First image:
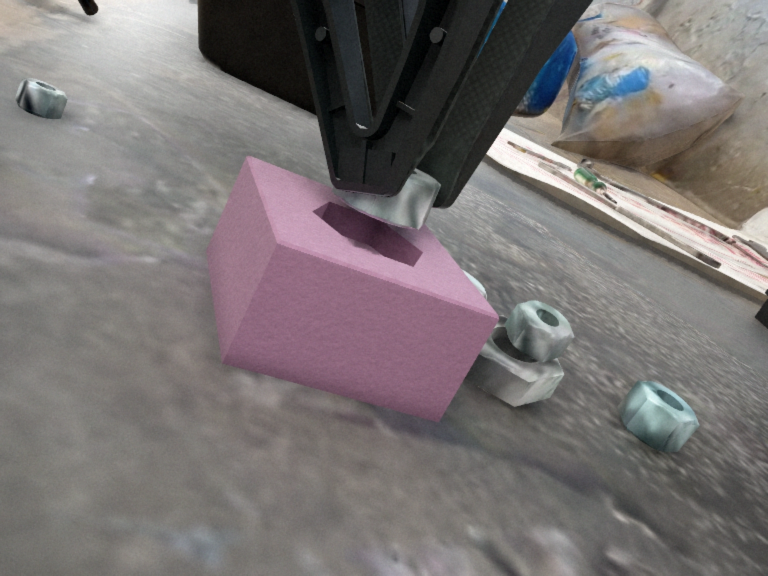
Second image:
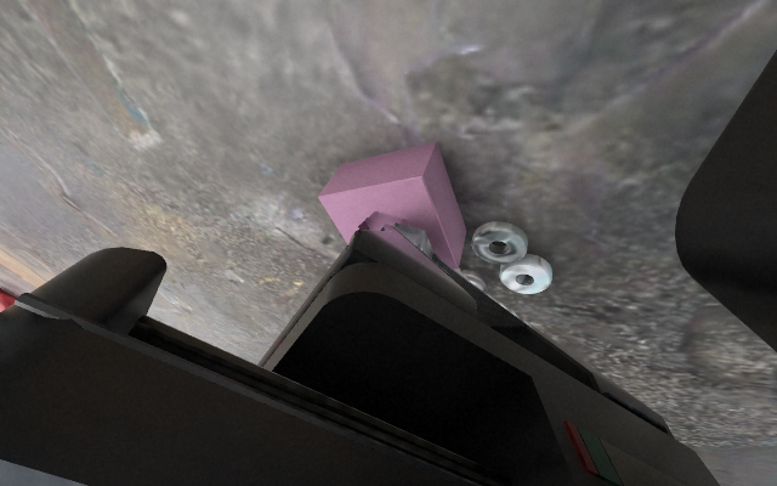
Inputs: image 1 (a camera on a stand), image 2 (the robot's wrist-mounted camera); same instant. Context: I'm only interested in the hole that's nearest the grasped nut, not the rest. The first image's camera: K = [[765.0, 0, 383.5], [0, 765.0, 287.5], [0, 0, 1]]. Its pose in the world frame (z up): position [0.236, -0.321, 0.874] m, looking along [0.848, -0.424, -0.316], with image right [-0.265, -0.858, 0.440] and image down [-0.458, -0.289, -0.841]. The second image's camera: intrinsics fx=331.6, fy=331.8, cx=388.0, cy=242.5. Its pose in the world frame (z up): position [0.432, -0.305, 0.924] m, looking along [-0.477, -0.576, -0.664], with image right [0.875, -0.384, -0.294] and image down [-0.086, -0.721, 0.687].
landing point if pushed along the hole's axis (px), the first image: [372, 222]
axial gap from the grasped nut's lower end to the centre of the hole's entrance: 2.7 mm
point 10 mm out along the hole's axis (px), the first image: [392, 187]
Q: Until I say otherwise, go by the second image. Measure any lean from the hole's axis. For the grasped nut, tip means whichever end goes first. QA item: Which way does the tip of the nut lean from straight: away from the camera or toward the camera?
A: The tip leans 5.2° away from the camera.
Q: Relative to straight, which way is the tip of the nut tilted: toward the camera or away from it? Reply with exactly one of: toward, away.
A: away
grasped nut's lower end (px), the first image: [378, 210]
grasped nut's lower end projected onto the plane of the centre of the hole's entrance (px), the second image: [408, 239]
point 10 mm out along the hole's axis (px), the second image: [380, 253]
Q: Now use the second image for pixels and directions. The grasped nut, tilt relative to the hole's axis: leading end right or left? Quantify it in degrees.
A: 1.5 degrees left
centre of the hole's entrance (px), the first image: [369, 232]
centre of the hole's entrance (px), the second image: [388, 235]
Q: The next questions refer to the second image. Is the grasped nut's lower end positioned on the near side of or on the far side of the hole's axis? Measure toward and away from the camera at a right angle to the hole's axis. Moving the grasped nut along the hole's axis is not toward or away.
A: near side
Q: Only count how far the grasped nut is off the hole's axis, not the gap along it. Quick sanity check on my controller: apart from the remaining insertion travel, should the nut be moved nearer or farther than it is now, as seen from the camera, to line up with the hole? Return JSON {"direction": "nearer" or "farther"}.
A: {"direction": "farther"}
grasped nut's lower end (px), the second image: [406, 243]
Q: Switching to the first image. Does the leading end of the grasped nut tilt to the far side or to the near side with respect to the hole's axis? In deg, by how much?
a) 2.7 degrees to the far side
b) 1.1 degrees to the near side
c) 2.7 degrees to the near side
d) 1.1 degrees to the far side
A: c
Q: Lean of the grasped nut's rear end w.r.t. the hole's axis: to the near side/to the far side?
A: far side
